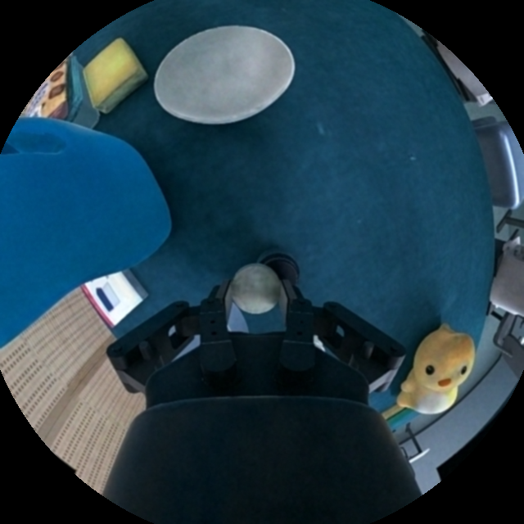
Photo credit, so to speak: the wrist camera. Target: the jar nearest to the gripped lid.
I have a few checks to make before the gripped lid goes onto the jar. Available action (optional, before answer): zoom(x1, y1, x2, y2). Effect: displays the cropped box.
zoom(170, 200, 320, 350)
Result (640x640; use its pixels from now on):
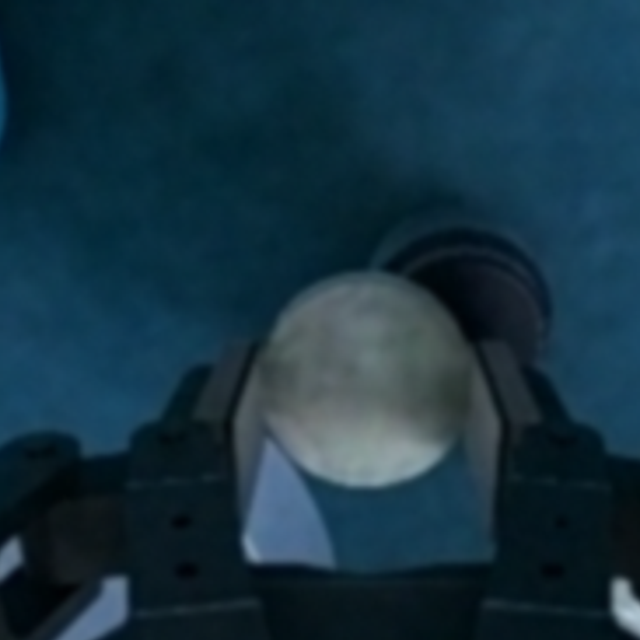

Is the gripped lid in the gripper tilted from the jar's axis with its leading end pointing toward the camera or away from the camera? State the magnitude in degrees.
away, 8 deg

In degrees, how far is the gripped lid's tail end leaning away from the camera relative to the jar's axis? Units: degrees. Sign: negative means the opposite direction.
-8

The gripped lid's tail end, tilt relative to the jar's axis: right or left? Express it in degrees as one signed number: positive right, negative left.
2

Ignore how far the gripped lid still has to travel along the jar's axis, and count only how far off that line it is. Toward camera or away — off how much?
2.4 mm away from the camera.

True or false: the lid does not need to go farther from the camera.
True

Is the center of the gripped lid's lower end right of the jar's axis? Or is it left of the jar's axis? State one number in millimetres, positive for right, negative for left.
-20.1

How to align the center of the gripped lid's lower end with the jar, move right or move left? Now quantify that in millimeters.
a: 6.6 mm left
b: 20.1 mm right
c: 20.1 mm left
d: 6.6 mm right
b

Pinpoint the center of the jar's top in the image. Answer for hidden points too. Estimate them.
x=464, y=339

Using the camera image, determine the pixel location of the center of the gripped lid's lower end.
x=366, y=372

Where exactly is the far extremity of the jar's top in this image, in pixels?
x=471, y=416

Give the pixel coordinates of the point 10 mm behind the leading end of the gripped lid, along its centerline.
x=366, y=387

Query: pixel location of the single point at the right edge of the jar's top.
x=549, y=329

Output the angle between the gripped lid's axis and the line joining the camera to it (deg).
16 deg

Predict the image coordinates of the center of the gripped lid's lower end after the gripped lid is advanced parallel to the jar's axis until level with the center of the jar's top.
x=366, y=362
